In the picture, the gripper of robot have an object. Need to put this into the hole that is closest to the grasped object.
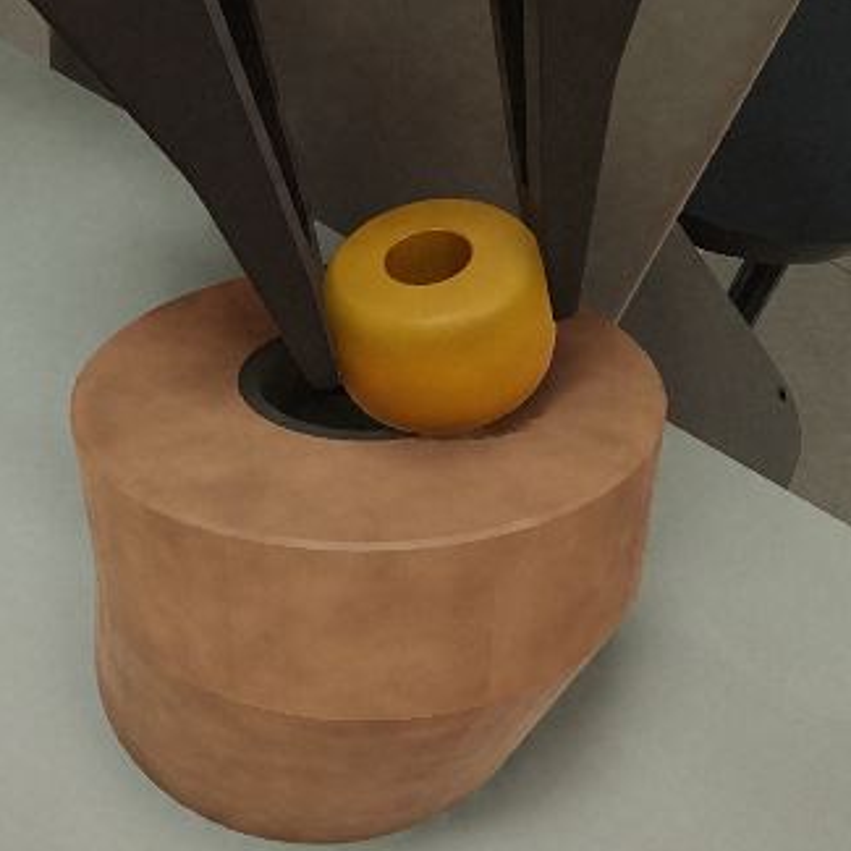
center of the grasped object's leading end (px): (449, 370)
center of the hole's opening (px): (367, 374)
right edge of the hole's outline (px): (479, 375)
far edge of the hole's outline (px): (371, 326)
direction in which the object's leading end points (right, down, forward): [0.19, 0.66, 0.73]
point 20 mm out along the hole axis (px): (366, 233)
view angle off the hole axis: 62°
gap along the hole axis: 3.4 mm
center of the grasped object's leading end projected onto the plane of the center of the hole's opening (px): (448, 393)
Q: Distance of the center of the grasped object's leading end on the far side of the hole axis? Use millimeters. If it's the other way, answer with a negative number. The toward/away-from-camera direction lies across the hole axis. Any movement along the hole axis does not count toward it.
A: -5.1
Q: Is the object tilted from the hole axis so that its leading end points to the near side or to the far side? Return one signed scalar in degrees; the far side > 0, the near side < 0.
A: 14
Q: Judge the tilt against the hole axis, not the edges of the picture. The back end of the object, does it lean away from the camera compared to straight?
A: No
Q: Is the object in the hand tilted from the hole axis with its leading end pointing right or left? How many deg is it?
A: 10° right
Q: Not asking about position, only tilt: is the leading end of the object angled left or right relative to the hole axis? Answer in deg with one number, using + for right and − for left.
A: 10
